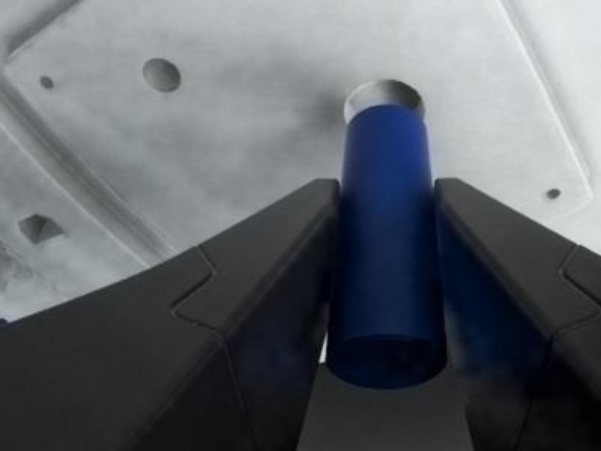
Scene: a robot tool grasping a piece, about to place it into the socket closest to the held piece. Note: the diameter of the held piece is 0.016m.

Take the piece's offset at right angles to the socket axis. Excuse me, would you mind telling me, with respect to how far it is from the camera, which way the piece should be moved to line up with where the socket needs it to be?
Farther from the camera

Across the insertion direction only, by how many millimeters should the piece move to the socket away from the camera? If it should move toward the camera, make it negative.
+4 mm
